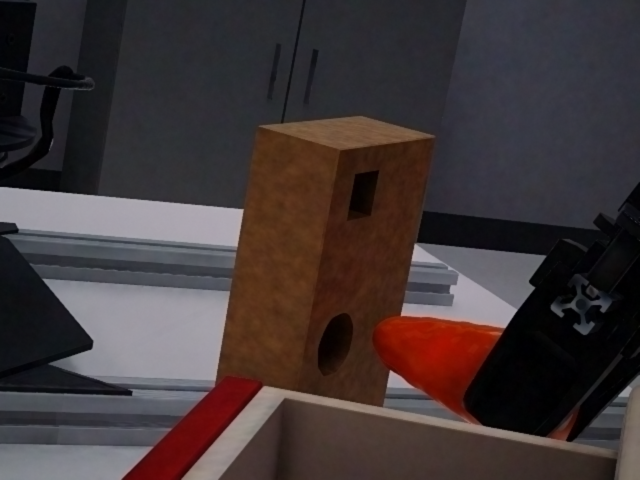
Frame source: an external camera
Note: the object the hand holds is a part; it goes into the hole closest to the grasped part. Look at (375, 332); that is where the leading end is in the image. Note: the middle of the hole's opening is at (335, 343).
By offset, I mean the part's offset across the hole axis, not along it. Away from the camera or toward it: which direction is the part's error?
Away from the camera.

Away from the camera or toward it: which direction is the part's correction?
Toward the camera.

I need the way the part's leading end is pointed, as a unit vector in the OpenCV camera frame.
[-0.84, -0.29, 0.46]

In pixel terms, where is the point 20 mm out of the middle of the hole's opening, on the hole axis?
(396, 366)

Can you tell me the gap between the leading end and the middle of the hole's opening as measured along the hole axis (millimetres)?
8

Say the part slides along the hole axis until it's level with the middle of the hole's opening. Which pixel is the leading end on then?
(351, 324)

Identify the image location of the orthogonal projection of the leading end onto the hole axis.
(360, 352)
